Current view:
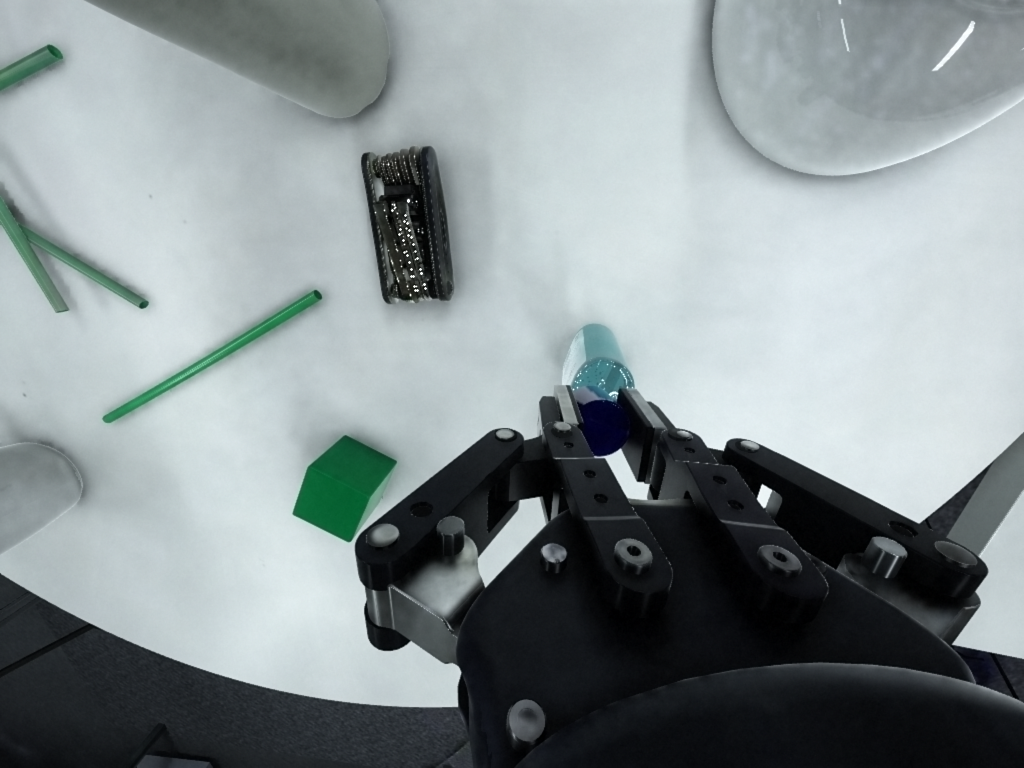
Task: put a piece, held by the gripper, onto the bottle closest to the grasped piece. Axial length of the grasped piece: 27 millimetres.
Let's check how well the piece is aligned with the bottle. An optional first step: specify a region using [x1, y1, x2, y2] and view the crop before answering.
[500, 320, 650, 470]
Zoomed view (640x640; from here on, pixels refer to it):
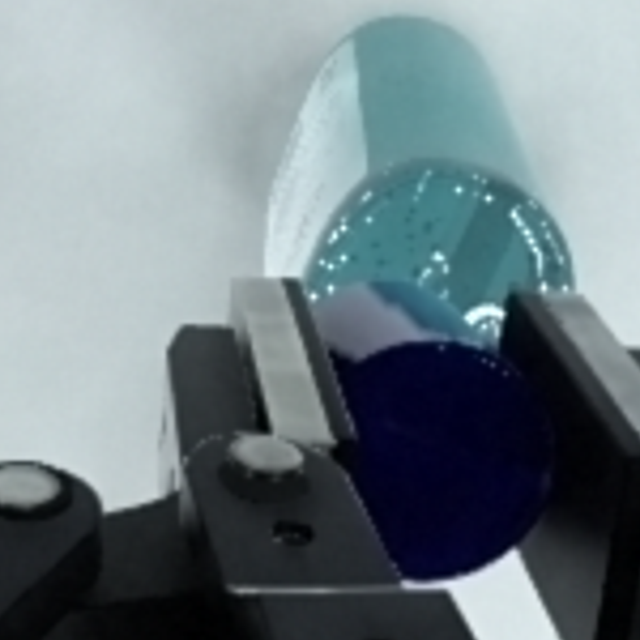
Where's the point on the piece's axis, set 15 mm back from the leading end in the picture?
(404, 425)
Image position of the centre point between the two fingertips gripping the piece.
(383, 376)
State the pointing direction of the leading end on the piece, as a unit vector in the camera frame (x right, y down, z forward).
[0.03, -0.22, 0.98]
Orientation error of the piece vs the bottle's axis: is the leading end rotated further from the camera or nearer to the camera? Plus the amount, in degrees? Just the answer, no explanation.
7 deg further
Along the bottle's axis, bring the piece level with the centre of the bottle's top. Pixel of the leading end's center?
(373, 326)
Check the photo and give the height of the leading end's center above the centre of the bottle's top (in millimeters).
15.5
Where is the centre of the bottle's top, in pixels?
(413, 378)
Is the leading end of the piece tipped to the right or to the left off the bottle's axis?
left
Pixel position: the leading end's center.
(379, 381)
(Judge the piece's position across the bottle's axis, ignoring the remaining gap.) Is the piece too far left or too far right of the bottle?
left
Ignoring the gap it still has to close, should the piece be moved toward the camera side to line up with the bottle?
No
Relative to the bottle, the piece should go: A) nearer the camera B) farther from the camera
B
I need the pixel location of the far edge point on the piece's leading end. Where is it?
(393, 480)
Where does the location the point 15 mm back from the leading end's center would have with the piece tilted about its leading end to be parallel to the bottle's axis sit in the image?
(385, 444)
